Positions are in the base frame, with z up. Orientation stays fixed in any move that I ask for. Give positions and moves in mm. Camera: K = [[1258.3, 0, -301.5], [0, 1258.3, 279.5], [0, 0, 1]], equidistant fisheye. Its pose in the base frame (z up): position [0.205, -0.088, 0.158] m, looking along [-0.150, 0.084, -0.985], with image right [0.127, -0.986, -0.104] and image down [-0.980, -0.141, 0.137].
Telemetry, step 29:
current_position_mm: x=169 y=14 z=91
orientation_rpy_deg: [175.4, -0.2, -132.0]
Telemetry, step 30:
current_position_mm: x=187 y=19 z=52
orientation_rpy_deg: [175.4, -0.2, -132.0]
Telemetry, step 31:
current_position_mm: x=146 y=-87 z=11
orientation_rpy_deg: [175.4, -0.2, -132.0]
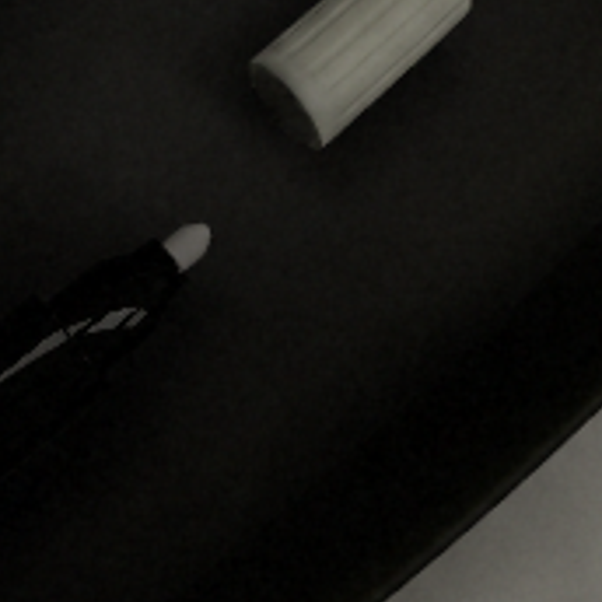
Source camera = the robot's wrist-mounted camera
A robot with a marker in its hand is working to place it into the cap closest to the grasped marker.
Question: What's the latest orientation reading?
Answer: [175.4, -0.2, -132.0]
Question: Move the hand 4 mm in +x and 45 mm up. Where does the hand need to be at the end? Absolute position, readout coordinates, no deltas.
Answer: x=150 y=-87 z=56
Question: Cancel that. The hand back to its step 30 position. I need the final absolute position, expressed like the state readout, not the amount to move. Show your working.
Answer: Now at x=146 y=-87 z=11
Move by x=41 y=106 z=41
x: 146 + 41 = 187
y: -87 + 106 = 19
z: 11 + 41 = 52
Answer: x=187 y=19 z=52
